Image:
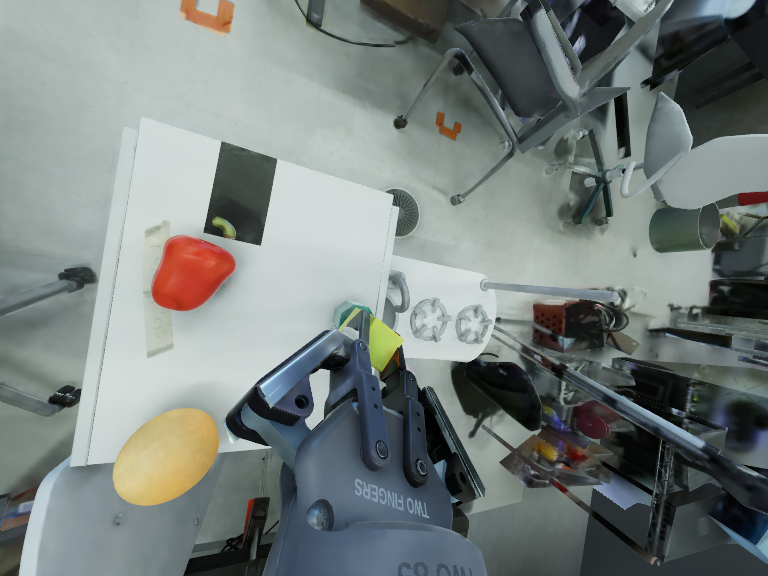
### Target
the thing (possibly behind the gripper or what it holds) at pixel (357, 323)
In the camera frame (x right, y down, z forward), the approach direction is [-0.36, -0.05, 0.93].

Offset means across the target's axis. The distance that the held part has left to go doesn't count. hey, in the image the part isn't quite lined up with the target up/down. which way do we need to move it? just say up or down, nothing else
up
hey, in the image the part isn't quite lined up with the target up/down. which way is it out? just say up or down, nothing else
down
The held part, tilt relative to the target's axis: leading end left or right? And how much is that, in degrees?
0°
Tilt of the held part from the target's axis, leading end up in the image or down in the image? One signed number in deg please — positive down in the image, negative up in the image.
0
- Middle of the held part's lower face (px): (357, 328)
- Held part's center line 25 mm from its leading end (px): (365, 334)
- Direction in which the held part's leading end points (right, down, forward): [-0.36, -0.05, 0.93]
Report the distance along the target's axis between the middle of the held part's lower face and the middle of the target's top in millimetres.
Unclear from this far: roughly 0 to 20 mm. A closer look would settle it.
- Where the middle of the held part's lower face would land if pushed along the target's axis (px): (355, 326)
